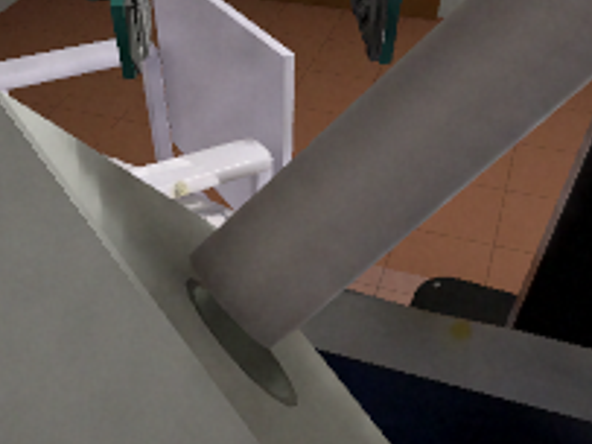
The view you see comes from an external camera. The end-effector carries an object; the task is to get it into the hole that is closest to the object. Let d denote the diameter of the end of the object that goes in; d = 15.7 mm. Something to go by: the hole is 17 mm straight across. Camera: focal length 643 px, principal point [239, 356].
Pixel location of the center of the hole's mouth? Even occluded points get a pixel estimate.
[243, 341]

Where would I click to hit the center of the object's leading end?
[232, 300]

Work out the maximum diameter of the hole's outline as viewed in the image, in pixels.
144 px

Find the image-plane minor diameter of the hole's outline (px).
31 px

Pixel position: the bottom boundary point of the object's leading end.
[274, 348]

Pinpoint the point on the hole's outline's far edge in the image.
[252, 330]

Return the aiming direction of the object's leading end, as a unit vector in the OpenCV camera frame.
[-0.74, 0.63, 0.22]

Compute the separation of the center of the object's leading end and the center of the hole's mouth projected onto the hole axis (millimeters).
1.4 mm

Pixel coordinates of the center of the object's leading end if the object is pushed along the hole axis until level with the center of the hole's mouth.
[224, 308]

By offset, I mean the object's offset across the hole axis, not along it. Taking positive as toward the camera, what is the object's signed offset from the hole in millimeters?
-4.3 mm

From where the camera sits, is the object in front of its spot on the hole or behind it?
behind

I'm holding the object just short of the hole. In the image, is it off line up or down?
up

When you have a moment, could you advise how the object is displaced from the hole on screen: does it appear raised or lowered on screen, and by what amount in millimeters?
Raised, 4.6 mm

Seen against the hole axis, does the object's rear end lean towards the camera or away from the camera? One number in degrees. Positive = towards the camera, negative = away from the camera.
-1

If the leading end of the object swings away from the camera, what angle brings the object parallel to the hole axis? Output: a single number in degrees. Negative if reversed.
1

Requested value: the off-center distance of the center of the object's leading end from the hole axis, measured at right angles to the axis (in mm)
6.3 mm
